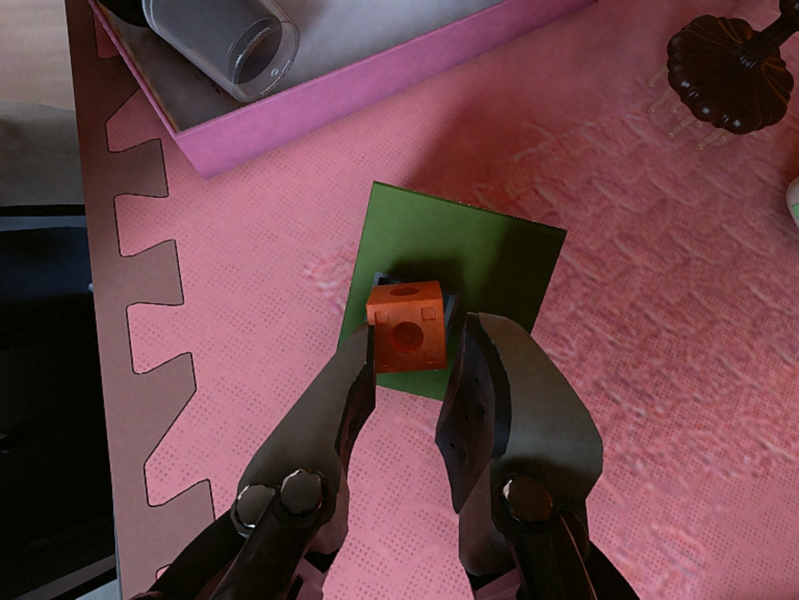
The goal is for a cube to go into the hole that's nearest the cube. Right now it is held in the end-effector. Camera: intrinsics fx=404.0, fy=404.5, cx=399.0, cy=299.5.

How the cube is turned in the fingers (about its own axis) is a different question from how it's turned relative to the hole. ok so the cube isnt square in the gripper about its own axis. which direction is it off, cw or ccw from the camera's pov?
ccw
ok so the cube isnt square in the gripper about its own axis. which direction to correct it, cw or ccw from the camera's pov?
cw
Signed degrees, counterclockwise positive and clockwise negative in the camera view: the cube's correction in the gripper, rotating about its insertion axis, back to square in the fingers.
-7.9°
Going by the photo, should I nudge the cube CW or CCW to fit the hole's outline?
Nudge it 19.1° CW.
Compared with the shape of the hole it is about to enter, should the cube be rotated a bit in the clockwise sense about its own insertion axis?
Yes
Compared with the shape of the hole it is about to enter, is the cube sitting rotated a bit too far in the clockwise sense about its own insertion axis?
No
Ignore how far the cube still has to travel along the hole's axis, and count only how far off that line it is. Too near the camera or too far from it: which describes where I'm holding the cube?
Too near the camera.
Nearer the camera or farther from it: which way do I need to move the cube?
Farther from it.
